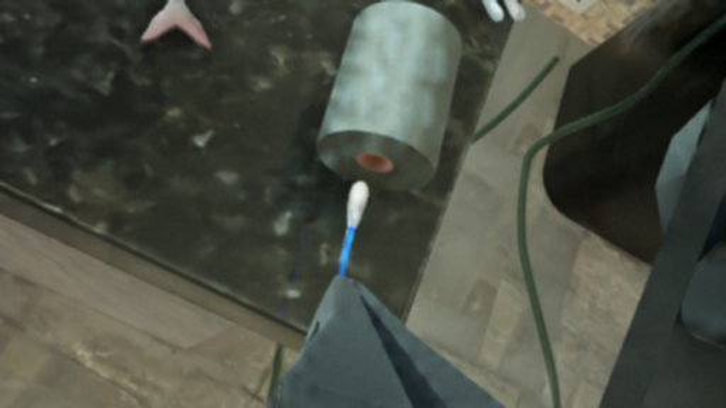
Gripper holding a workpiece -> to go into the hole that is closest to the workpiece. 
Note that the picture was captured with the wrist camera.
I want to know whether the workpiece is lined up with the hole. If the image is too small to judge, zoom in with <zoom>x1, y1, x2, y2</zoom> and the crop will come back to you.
<zoom>280, 150, 430, 300</zoom>
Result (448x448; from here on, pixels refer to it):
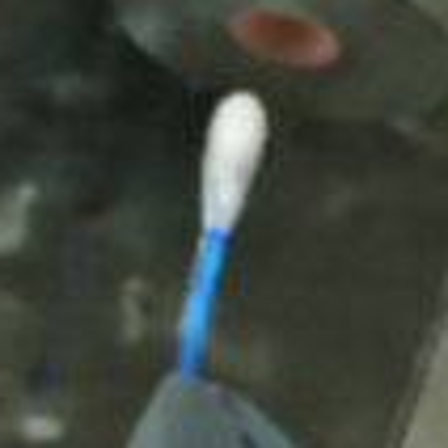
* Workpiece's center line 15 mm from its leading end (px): (217, 220)
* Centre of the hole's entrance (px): (284, 38)
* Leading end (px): (245, 98)
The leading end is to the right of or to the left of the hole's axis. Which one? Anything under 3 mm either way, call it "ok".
ok
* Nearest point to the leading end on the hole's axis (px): (271, 87)
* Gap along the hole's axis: 5.9 mm
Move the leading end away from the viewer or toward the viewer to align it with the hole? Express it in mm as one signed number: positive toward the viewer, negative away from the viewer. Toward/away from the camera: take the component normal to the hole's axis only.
4.4
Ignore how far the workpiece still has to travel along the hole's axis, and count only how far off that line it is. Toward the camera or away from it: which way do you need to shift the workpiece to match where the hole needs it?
Toward
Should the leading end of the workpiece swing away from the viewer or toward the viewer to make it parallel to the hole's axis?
Toward
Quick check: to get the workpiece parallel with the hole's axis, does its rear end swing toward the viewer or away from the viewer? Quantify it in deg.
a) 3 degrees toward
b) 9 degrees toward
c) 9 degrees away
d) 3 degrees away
c
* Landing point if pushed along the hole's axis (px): (258, 49)
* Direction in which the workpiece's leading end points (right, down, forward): [0.18, -0.84, 0.50]
